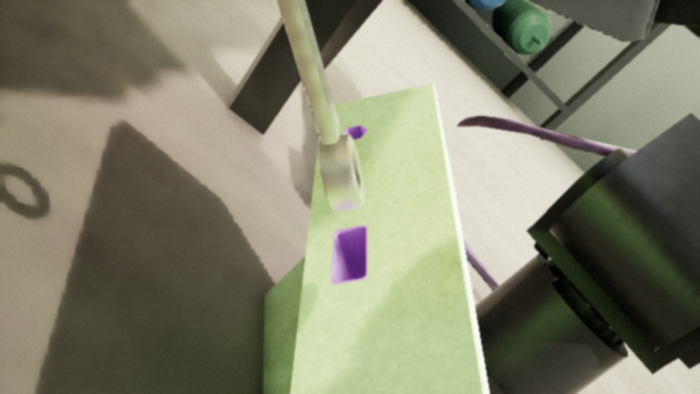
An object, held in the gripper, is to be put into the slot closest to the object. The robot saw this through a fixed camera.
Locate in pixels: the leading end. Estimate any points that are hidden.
(350, 200)
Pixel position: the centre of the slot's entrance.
(349, 253)
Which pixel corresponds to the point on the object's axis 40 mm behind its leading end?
(303, 41)
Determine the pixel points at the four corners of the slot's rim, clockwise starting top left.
(334, 231), (366, 226), (365, 277), (331, 283)
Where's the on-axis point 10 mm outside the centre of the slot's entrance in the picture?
(338, 221)
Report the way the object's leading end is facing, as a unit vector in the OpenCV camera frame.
[0.22, 0.75, 0.62]
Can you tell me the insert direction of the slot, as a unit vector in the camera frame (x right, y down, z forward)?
[0.25, 0.76, 0.60]
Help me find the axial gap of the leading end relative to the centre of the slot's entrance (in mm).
10.2 mm
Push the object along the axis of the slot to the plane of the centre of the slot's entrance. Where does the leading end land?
(360, 233)
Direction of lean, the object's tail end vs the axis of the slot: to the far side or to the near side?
Near side
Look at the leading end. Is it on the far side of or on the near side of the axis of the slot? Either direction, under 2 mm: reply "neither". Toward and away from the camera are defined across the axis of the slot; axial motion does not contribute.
Far side
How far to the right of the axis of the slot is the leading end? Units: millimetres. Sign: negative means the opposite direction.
3.9
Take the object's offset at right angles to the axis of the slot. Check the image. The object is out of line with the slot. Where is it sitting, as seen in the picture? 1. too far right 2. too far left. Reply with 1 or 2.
1
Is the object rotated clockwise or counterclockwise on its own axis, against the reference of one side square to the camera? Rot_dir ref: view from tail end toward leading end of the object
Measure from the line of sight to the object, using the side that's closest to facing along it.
Clockwise
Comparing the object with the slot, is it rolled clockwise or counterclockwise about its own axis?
Counterclockwise
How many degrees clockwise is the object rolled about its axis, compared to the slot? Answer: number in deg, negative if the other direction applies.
-2
